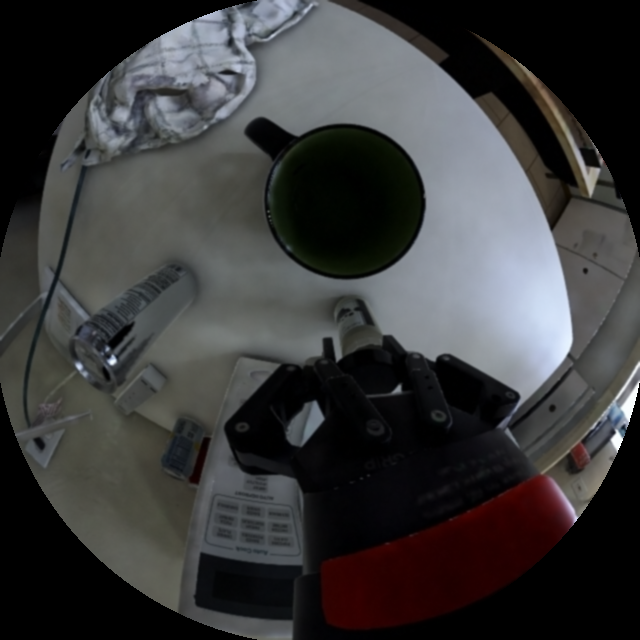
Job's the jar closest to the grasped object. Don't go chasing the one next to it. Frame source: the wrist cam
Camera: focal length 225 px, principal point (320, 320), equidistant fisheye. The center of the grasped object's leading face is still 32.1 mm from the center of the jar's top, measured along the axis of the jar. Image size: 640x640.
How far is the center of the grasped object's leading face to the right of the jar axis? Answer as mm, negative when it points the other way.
-5.1
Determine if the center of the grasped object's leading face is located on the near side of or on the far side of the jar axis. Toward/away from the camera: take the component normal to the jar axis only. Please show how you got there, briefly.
Leading end at (364, 371), jar at (368, 361)
Gap along the axis ≈ 32.1 mm
Pushed straight on, it lands at (356, 343)
Its miss has a component of 20.1 px to the near side
Scale that way ≈ 0.93 px/mm
Offset = 20.1 / 0.93 = 21.6 mm
Answer: near side
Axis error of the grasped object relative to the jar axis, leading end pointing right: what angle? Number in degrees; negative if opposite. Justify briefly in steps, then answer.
Leading end at (364, 371)
10 mm back along its center line: (367, 383)
If it were straight, that would be at (367, 382)
The difference has a component of 0.7 px left
At about 1.56 px/mm, that's 0.7 / 1.56 = 0.4 mm
Its back end leans asin(0.4 / 10) = 2° that way, so its leading end points right
Answer: 2
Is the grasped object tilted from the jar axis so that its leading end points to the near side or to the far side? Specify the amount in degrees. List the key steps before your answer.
If it were straight, the grasped object would be seen about 46° from end-on
It's seen about 52° from end-on
Its back end leans 52 - 46 = 6° to the far side, so its leading end points to the near side
Answer: 6 degrees to the near side
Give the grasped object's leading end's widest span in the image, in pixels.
66
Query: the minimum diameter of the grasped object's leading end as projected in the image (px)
40
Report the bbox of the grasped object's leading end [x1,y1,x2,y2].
[331, 348, 396, 390]
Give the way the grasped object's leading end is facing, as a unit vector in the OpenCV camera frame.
[-0.03, -0.61, 0.79]
